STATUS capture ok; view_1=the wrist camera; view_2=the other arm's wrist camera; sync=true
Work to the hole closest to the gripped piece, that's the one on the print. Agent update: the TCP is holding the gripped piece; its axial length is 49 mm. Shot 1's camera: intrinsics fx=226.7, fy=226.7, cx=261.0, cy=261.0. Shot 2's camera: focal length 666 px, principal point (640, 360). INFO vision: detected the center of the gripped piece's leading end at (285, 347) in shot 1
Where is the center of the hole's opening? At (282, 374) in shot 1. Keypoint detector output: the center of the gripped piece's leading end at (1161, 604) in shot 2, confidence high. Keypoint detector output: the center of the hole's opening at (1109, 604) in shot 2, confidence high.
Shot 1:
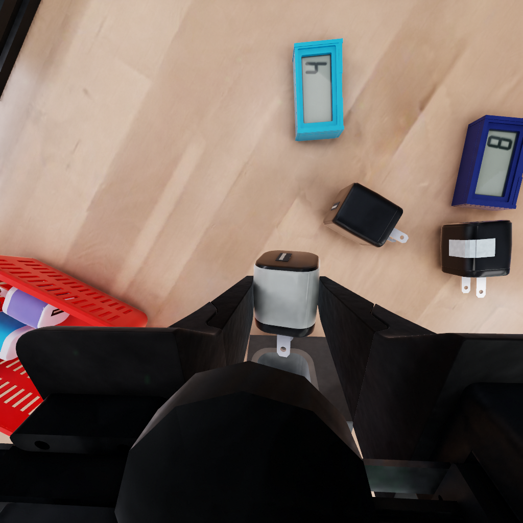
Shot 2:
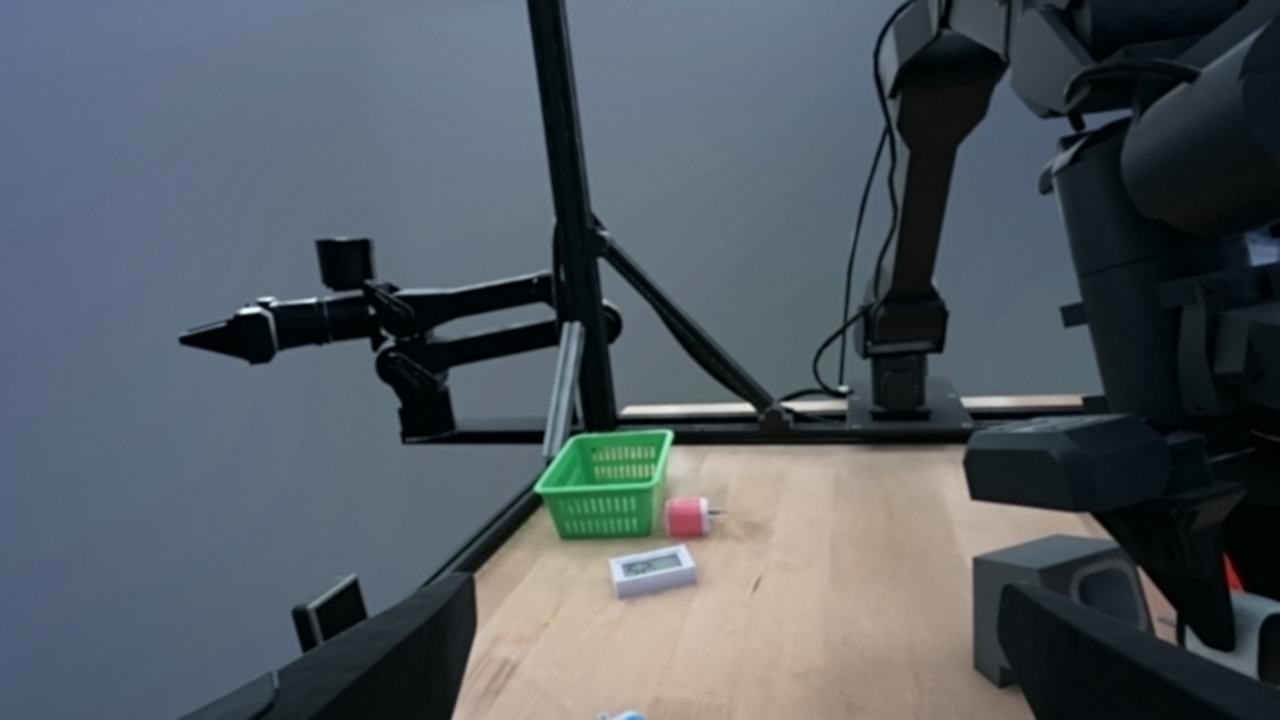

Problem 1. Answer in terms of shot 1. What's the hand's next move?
Tilt the gripped piece's tail end 10 degrees to the near side, pivoting on its leading end. Shift the gripped piece 5.5 mm to the far side. Then slide it straight in.
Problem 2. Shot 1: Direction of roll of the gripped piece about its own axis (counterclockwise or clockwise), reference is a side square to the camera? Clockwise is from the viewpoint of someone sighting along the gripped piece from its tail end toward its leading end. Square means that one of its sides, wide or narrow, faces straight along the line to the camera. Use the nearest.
clockwise
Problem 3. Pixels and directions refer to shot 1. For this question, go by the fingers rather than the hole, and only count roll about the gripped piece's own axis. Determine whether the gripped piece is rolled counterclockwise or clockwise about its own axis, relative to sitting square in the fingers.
clockwise
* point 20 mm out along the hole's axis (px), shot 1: (284, 350)
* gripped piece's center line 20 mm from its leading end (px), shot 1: (286, 313)
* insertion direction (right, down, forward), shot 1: [0.00, 0.90, 0.45]
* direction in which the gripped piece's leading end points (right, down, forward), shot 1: [0.00, 0.96, 0.29]
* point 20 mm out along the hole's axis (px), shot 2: (1147, 613)
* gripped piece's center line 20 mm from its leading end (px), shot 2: (1208, 621)
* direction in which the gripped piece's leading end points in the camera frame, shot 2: [-0.23, 0.00, 0.97]
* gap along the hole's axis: 28.4 mm
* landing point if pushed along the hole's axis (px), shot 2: (1105, 593)
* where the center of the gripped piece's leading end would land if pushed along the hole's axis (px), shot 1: (283, 383)
